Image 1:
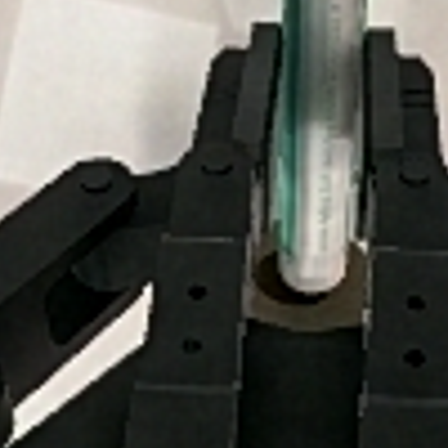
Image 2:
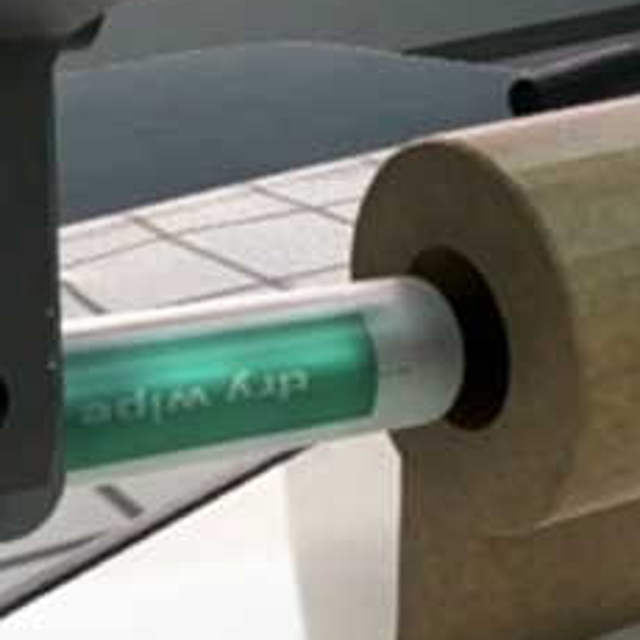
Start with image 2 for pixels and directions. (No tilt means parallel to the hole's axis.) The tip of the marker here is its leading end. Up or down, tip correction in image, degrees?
Up 4°

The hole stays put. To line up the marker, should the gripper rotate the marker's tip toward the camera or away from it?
Rotate the tip 7° toward the camera.

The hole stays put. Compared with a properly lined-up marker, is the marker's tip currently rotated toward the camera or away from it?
The tip is rotated 7° away from the camera.

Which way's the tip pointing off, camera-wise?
Away from the camera.

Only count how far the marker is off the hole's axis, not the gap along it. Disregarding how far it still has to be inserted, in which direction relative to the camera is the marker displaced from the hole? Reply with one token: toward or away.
away

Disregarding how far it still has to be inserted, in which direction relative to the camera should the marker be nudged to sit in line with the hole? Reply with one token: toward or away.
toward
